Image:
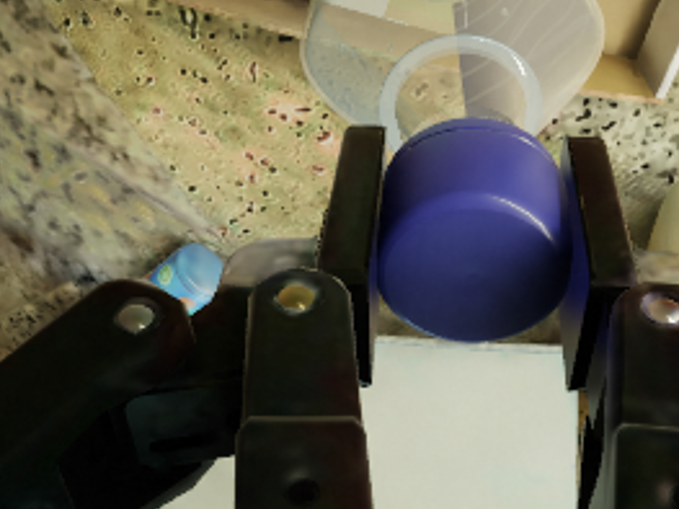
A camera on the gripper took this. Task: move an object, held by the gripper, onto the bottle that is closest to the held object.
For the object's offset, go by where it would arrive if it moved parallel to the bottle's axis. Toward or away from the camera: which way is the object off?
Toward the camera
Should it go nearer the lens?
No
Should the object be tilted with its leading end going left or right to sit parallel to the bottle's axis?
Left
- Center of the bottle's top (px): (466, 160)
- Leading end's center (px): (472, 191)
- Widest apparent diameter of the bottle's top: 127 px
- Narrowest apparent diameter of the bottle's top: 103 px
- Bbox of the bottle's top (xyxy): [404, 106, 529, 210]
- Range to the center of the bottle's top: 15.6 cm
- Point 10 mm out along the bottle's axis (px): (470, 191)
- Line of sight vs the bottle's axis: 33°
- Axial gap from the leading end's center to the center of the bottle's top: 17 mm
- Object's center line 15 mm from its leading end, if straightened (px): (479, 249)
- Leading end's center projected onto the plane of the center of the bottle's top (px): (465, 135)
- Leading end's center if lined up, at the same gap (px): (473, 217)
